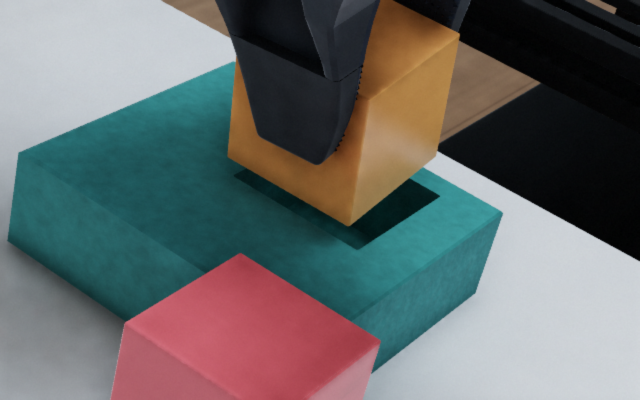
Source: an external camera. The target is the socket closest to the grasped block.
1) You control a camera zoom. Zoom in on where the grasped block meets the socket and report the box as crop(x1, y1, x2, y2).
crop(170, 30, 530, 390)
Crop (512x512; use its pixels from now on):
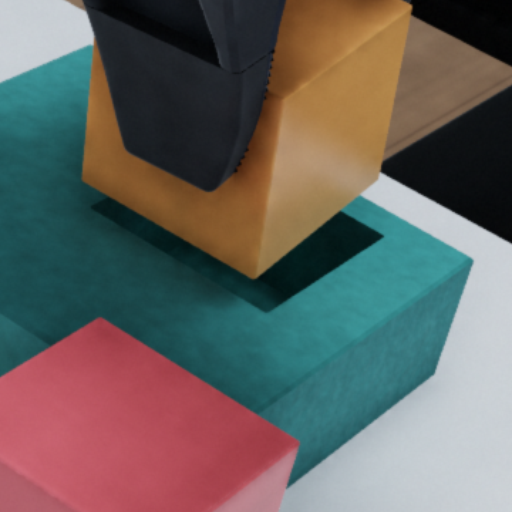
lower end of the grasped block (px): (231, 181)
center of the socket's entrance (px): (239, 221)
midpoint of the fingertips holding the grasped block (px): (259, 115)
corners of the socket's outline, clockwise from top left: (88, 207), (216, 140), (385, 236), (266, 313)
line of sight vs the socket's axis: 58°
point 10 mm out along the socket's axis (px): (251, 177)
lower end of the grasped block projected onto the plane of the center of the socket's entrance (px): (223, 213)
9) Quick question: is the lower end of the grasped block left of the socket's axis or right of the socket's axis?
left
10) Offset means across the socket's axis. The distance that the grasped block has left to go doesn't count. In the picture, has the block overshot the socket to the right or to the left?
It has overshot to the left.
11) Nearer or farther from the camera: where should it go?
nearer
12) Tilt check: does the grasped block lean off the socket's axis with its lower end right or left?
right
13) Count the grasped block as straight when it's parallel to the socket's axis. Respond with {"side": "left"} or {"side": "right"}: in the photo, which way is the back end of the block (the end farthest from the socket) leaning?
{"side": "left"}
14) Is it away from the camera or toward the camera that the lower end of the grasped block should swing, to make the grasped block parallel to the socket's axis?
toward
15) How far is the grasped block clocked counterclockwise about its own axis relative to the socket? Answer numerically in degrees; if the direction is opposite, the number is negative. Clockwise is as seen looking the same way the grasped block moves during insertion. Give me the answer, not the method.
0
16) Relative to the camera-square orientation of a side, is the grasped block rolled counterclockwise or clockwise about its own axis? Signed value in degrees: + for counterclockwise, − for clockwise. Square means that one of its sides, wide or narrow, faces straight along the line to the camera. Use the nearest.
-32
